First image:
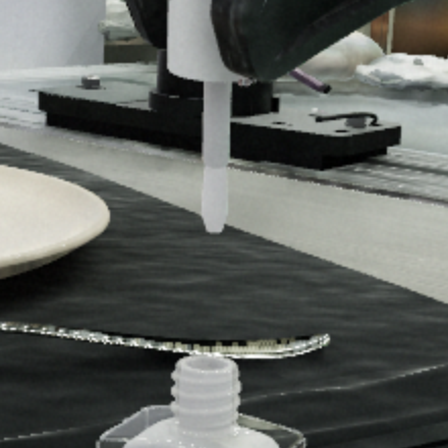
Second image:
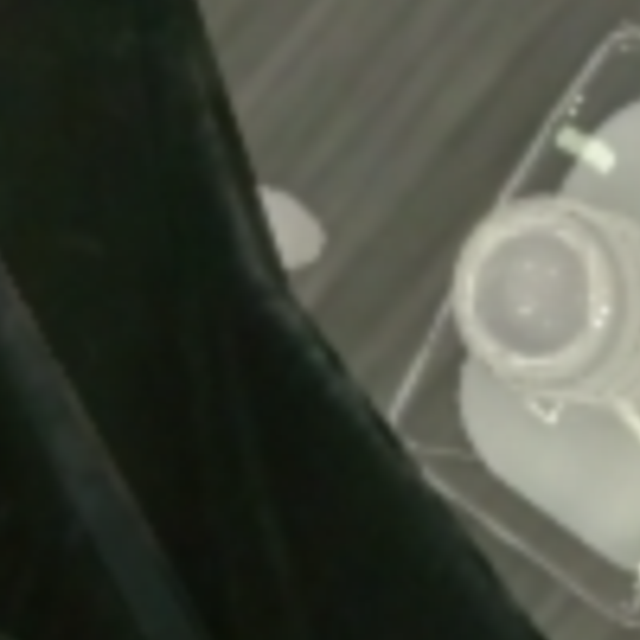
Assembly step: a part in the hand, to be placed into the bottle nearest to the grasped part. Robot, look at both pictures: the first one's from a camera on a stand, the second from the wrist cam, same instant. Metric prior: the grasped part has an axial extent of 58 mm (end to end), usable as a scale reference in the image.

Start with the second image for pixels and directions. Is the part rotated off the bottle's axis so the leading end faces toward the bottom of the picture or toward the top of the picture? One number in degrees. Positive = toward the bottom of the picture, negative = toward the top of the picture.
1
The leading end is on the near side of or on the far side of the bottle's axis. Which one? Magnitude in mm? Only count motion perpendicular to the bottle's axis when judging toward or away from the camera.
Far side, 2.1 mm
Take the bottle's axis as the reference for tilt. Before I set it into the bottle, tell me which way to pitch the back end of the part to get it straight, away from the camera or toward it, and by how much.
Toward the camera by 8°
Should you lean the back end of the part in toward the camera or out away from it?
toward
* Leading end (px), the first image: (214, 230)
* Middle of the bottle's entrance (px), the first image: (207, 363)
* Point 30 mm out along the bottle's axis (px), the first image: (215, 191)
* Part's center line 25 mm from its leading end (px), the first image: (217, 83)
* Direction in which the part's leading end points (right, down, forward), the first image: [-0.06, 0.93, 0.36]
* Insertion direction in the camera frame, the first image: [-0.08, 0.97, 0.24]
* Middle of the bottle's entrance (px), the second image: (529, 292)
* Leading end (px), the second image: (308, 241)
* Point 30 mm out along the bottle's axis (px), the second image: (288, 233)
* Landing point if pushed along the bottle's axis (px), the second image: (496, 287)
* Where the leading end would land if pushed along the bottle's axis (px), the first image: (207, 366)
